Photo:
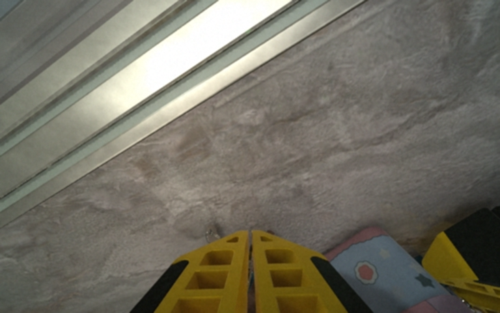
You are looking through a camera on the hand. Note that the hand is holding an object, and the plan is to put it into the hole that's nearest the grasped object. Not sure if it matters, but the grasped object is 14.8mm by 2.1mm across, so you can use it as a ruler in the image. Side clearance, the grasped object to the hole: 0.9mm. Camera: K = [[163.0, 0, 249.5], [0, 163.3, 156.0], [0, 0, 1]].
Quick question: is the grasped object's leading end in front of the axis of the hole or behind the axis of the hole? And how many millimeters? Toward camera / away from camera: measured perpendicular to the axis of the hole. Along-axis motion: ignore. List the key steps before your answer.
Leading end at (248, 284), hole at (246, 286)
Gap along the axis ≈ 2.9 mm
Pushed straight in, it lands at (247, 287)
Its miss has a component of 0.9 px toward the viewer
Scale that way ≈ 1.77 px/mm
Offset = 0.9 / 1.77 = 0.5 mm
Answer: 0.5 mm in front
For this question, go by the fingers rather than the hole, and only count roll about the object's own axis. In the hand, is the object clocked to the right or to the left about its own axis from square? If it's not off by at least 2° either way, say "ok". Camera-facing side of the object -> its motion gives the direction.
Left
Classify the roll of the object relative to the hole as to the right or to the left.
Right
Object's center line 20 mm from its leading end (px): (250, 260)
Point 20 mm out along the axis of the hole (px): (249, 263)
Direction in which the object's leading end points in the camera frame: [-0.07, 0.94, 0.33]
